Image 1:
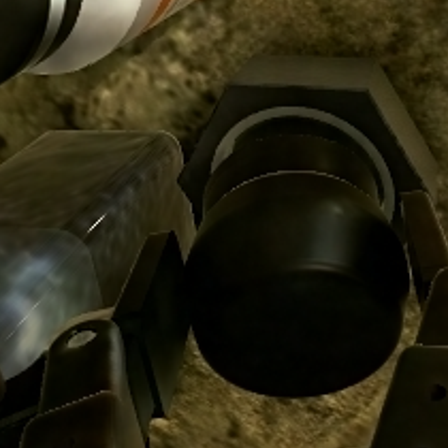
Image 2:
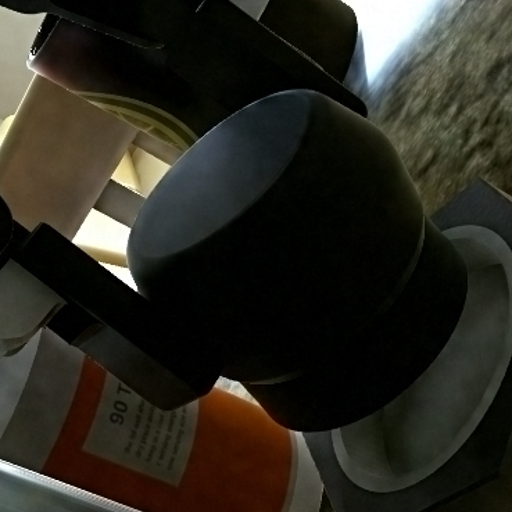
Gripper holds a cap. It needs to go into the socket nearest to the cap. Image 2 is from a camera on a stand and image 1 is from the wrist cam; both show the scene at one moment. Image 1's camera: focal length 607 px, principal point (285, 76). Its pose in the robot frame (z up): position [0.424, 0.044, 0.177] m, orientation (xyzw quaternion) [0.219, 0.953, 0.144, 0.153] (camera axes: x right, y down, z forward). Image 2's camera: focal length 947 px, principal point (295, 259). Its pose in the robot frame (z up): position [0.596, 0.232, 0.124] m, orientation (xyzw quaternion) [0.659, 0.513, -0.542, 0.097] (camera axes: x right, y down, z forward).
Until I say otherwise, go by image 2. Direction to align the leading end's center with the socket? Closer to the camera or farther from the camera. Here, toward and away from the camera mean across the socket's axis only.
Closer

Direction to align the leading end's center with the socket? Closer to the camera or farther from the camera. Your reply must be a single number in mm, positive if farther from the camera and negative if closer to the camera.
-3.3

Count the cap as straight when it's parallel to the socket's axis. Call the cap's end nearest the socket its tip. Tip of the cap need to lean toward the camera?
Yes

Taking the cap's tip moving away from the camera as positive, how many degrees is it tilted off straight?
7°

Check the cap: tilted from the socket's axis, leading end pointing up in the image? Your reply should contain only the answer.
No

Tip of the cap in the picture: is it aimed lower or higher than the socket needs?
lower
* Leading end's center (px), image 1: (290, 204)
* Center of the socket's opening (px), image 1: (299, 193)
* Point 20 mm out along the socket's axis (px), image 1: (283, 232)
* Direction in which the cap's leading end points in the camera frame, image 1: [-0.04, -0.50, 0.86]
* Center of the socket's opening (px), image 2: (416, 353)
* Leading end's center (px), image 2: (359, 328)
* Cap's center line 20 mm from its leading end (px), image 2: (296, 259)
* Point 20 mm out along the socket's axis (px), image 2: (333, 310)
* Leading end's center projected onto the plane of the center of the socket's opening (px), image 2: (407, 352)
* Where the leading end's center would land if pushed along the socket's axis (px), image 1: (299, 183)

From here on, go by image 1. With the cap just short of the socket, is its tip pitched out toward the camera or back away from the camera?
Out toward the camera

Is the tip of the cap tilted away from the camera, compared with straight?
No
